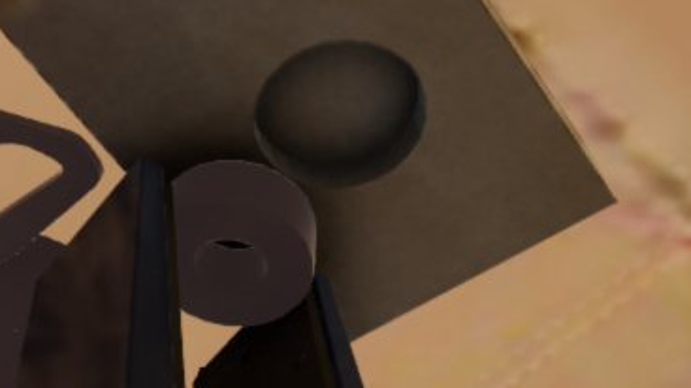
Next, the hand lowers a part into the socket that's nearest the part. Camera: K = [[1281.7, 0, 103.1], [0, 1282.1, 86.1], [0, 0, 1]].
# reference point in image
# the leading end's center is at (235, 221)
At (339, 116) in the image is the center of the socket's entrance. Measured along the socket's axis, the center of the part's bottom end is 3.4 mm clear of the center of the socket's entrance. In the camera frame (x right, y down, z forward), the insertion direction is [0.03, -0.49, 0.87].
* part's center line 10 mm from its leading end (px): (230, 268)
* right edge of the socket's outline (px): (427, 101)
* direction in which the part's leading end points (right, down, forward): [0.16, -0.57, 0.81]
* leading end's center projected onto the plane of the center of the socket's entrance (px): (234, 208)
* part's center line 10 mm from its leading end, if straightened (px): (240, 263)
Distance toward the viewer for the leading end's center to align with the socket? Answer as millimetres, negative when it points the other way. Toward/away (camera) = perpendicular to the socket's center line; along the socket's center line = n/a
12
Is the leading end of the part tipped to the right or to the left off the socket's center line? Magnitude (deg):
right, 9 degrees
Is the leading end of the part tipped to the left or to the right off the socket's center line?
right
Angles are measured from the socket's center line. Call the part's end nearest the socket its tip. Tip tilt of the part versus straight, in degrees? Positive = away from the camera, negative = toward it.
-4°
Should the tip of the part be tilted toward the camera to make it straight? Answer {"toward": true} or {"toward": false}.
{"toward": false}
